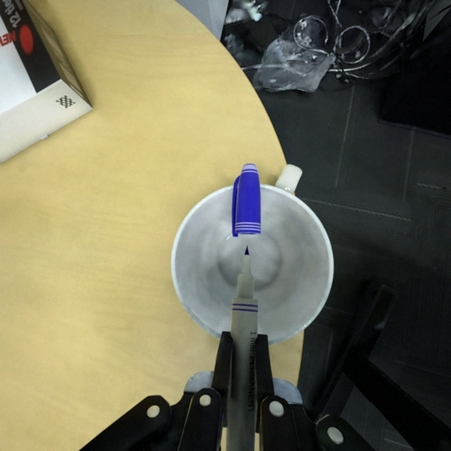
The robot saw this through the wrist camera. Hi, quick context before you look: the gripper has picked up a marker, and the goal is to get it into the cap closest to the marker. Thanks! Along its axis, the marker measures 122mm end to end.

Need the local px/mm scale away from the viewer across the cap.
0.1
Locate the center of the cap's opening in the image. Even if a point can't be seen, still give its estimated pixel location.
[247, 233]
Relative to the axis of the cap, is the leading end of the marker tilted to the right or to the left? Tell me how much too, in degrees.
0.5° right
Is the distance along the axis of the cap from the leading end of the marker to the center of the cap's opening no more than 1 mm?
no
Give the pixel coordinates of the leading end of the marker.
[247, 244]
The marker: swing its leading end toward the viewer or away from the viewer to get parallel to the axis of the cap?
toward
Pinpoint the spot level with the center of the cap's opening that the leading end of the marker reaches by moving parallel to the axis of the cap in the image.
[247, 232]
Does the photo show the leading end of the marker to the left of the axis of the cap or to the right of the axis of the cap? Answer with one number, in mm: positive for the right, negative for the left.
-0.3
